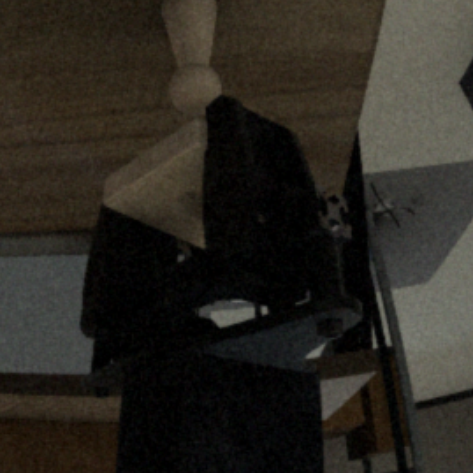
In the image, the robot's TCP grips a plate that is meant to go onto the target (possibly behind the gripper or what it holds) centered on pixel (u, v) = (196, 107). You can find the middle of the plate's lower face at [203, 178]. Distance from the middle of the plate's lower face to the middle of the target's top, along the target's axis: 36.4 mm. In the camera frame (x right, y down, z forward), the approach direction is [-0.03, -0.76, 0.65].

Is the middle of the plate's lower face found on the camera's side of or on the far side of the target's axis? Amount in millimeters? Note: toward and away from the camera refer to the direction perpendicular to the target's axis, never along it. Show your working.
Leading end at [203, 178], target at [196, 107]
Gap along the axis ≈ 36.4 mm
Pushed straight on, it lands at [197, 95]
Its miss has a component of 12.4 px towards the camera
Scale that way ≈ 1.89 px/mm
Offset = 12.4 / 1.89 = 6.6 mm
So: Camera's side, 6.6 mm
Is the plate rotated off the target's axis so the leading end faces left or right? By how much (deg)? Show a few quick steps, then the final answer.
Leading end at [203, 178]
10 mm back along its center line: [203, 206]
If it were straight, that would be at [205, 205]
The difference has a component of 2.0 px left
At about 3.31 px/mm, that's 2.0 / 3.31 = 0.6 mm
Its rear end leans asin(0.6 / 10) = 3° that way, so its leading end points right
So: Right, 3 deg
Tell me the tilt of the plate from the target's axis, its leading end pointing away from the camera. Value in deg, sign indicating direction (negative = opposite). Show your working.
If it were straight, the plate would be seen about 55° from end-on
It's seen about 56° from end-on
Its rear end leans 56 - 55 = 1° away from the camera, so its leading end points towards the camera
So: -1
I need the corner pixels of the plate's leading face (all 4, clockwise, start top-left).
[103, 177], [197, 112], [302, 178], [208, 226]
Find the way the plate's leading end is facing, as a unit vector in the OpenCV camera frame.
[0.02, -0.77, 0.63]
